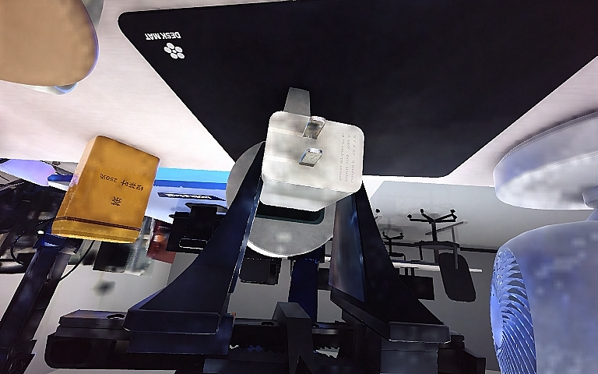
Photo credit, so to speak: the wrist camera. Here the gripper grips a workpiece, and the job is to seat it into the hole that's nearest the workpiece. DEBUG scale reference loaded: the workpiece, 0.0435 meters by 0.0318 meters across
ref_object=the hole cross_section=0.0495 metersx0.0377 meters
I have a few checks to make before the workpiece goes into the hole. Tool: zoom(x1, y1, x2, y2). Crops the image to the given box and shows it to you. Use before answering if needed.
zoom(210, 80, 390, 260)
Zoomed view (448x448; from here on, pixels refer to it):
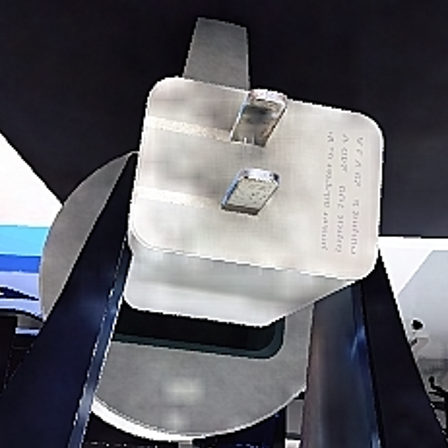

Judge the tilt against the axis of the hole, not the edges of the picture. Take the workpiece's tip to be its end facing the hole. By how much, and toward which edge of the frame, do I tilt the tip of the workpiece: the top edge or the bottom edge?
4.9° toward the bottom edge

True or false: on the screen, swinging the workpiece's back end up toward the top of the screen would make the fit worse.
False

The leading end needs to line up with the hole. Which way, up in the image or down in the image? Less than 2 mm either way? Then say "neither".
Down

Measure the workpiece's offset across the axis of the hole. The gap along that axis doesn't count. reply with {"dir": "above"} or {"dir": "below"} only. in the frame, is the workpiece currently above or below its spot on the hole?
{"dir": "above"}

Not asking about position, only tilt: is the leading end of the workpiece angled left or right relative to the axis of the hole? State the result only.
Right

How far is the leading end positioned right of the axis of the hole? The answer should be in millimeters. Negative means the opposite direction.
+1.3

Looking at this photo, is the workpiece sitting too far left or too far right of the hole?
It's sitting too far right.
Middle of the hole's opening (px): (196, 278)
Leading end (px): (206, 262)
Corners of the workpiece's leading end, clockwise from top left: (136, 196), (286, 221), (276, 329), (119, 307)
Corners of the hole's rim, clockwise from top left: (119, 205), (281, 231), (274, 353), (100, 331)
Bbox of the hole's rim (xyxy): [100, 205, 281, 353]
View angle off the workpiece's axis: 15.6 degrees
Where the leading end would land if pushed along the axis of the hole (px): (201, 270)
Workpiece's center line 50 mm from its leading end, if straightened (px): (253, 186)
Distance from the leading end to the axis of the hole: 2.8 mm
